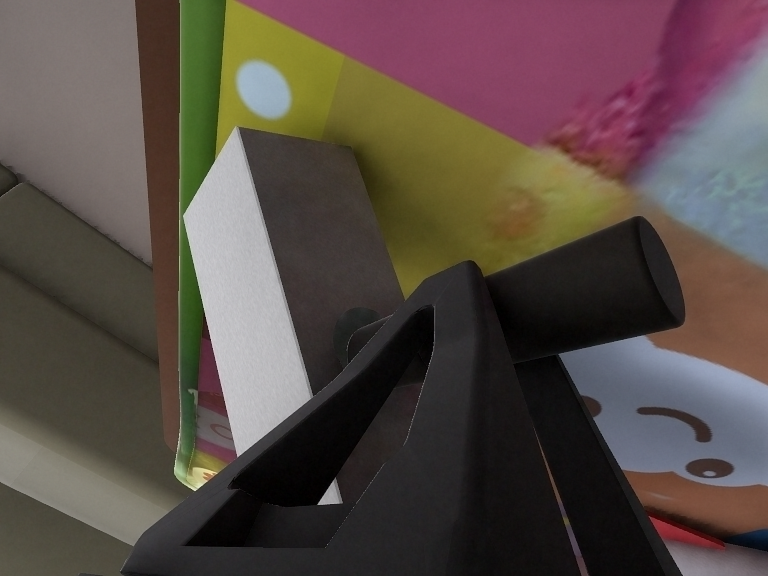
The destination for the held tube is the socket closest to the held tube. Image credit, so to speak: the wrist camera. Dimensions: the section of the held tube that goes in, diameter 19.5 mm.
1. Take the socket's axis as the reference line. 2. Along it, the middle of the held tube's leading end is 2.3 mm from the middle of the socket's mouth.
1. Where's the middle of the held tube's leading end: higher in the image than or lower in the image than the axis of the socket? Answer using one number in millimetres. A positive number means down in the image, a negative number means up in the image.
+3.4

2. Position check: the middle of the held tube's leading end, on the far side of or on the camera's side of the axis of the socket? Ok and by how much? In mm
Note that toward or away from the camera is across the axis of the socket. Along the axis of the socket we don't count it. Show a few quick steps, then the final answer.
Leading end at (370, 359), socket at (369, 346)
Gap along the axis ≈ 2.3 mm
Pushed straight in, it lands at (365, 361)
Its miss has a component of 10.8 px towards the camera
Scale that way ≈ 2.74 px/mm
Offset = 10.8 / 2.74 = 3.9 mm
Final answer: Camera's side, 3.9 mm

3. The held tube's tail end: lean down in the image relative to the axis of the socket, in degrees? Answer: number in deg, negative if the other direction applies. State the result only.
+8

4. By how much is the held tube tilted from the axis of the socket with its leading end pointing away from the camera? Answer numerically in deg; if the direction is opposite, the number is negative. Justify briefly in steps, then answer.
If it were straight, the held tube would be seen about 40° from end-on
It's seen about 45° from end-on
Its tail end leans 45 - 40 = 5° away from the camera, so its leading end points towards the camera
Final answer: -5
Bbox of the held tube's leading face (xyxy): [345, 327, 393, 392]
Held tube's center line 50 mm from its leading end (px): (534, 308)
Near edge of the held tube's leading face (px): (349, 371)
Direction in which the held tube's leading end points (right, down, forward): [-0.70, 0.31, 0.65]
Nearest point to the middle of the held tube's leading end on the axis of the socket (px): (374, 343)
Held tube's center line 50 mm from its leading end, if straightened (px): (511, 283)
